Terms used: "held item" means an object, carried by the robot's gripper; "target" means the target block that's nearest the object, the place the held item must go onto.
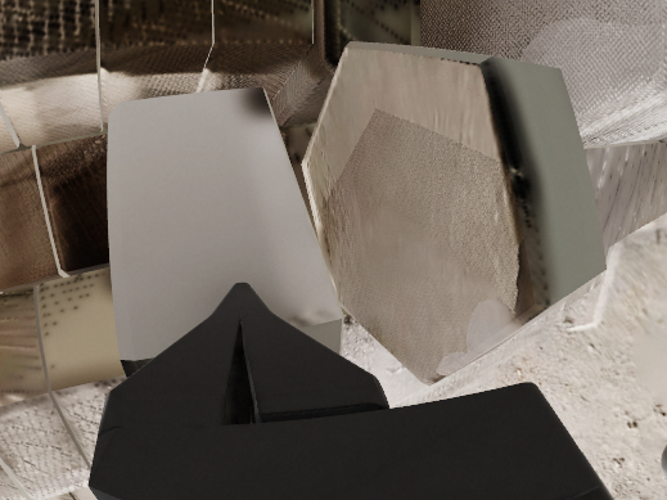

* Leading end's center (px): (272, 289)
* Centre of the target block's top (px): (386, 213)
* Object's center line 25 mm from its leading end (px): (230, 297)
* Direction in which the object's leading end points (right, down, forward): [0.93, -0.16, 0.32]
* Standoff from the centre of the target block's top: 71.4 mm
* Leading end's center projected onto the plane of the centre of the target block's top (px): (372, 261)
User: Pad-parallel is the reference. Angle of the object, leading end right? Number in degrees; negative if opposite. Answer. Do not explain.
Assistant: +79
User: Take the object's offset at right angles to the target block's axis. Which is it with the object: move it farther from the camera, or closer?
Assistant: Move it closer to the camera, 27.2 mm.
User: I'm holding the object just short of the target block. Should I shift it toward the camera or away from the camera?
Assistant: I should shift it toward the camera.
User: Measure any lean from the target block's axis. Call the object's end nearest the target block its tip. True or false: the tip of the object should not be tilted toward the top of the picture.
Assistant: False
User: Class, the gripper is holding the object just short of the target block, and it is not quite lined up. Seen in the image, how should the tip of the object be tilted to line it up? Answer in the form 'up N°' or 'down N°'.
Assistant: up 4°
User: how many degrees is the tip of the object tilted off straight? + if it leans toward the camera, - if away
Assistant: +9°
